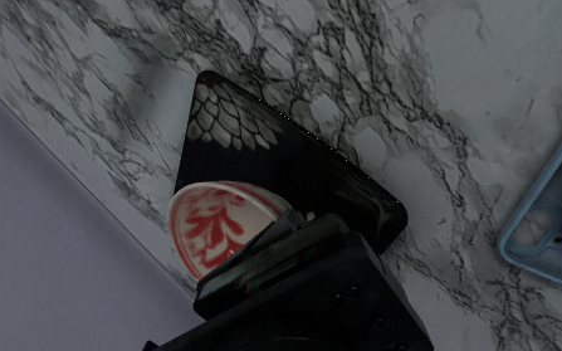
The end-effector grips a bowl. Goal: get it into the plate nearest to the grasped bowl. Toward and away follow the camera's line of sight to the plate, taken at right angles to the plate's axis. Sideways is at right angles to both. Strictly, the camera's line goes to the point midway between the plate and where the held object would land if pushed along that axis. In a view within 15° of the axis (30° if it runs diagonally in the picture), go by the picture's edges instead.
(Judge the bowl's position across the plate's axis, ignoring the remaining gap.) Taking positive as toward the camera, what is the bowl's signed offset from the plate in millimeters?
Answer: +17.8 mm

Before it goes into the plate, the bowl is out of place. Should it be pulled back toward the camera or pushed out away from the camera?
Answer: Pushed out
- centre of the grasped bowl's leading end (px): (272, 217)
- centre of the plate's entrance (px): (263, 222)
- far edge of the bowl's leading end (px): (258, 230)
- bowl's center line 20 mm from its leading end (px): (260, 229)
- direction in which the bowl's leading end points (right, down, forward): [0.39, -0.50, 0.78]
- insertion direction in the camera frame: [0.41, -0.46, 0.79]
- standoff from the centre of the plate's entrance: 4.2 mm
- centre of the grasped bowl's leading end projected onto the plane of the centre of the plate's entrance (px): (275, 214)
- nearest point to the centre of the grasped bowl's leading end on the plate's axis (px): (260, 225)
